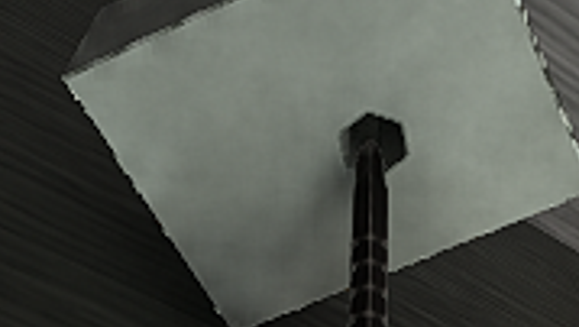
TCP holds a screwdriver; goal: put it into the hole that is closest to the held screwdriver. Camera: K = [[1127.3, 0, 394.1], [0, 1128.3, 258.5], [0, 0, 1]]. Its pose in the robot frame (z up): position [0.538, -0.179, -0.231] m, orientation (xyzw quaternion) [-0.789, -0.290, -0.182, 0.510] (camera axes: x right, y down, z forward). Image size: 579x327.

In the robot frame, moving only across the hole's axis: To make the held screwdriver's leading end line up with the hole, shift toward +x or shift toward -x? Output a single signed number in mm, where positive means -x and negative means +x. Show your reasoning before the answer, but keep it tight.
Move to the right ≈ 0.4 mm, along [0.75, 0.30, 0.60]
Move further from the camera ≈ 1.6 mm, along [0.55, 0.22, -0.80]
x: 0.4 × 0.75 + 1.6 × 0.55 = 1.2 mm
Answer: -1.2
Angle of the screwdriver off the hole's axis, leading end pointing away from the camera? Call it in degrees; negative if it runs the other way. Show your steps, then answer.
Leading end at (371, 141)
30 mm back along its center line: (368, 271)
If it were straight, that would be at (373, 234)
The difference has a component of 39.4 px further from the camera
At about 5.94 px/mm, that's 39.4 / 5.94 = 6.6 mm
Its rear end leans asin(6.6 / 30) = 13° that way, so its leading end points nearer to the camera
Answer: -13
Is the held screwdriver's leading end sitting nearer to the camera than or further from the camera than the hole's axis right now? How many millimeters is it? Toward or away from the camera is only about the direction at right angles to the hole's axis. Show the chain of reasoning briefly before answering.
Leading end at (371, 141), hole at (374, 144)
Gap along the axis ≈ 2.1 mm
Pushed straight in, it lands at (371, 135)
Its miss has a component of 8.8 px nearer to the camera
Scale that way ≈ 5.44 px/mm
Offset = 8.8 / 5.44 = 1.6 mm
Answer: 1.6 mm nearer
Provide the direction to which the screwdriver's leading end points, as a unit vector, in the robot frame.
[-0.46, 0.87, 0.20]
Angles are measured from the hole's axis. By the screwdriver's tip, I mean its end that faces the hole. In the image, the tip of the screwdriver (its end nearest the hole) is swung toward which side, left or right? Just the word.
right
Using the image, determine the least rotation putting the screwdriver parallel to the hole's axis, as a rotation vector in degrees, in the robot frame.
[-11, -4, -6]
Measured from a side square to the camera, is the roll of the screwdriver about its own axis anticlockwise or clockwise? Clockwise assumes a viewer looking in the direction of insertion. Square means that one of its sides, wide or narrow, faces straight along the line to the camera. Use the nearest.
anticlockwise
